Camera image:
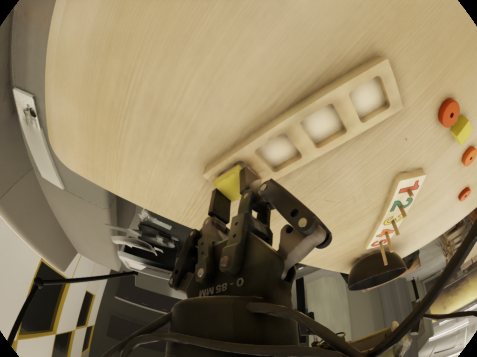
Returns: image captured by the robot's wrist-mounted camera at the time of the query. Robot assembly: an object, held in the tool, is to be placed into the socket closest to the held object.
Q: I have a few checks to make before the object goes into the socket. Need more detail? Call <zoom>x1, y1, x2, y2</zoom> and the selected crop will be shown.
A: <zoom>180, 130, 290, 240</zoom>
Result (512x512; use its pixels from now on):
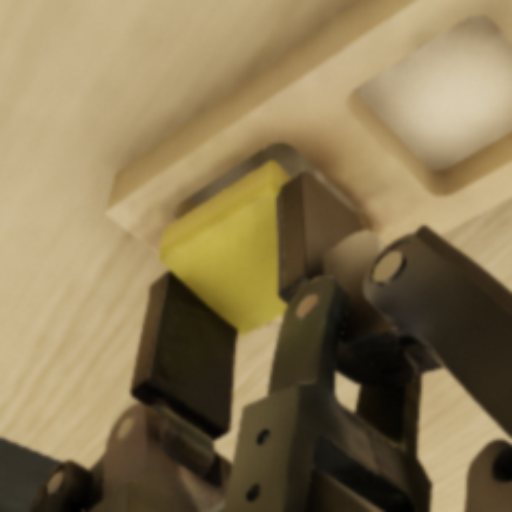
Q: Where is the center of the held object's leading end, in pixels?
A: [257, 236]
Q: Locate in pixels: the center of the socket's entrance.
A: [275, 222]
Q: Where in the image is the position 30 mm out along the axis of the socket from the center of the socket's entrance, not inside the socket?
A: [266, 324]
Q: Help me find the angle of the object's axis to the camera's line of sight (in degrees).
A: 38 degrees
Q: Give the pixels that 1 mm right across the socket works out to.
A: 4.4
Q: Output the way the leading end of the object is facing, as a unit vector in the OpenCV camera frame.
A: [0.02, -0.60, 0.80]
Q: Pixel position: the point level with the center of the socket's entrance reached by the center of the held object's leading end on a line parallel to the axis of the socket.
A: [259, 218]
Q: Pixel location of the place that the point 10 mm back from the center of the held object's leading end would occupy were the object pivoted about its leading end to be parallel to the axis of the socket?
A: [253, 269]
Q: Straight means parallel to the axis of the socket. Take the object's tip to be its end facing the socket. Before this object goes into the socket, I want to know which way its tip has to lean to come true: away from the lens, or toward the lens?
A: Toward the lens
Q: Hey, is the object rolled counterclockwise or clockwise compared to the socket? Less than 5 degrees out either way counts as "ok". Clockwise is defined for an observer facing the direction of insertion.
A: ok
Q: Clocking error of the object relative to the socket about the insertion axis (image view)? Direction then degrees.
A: CW 4 deg
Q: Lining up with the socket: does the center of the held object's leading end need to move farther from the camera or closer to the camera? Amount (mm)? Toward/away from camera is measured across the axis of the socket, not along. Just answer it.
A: Farther, 0.9 mm
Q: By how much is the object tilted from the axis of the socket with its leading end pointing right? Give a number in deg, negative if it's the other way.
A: -2
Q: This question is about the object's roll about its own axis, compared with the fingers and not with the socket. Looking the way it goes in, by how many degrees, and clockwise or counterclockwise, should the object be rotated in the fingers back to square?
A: It should be rotated 6° counterclockwise back to square.
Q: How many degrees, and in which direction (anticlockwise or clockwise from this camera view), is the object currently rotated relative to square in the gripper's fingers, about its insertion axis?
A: 6°, clockwise
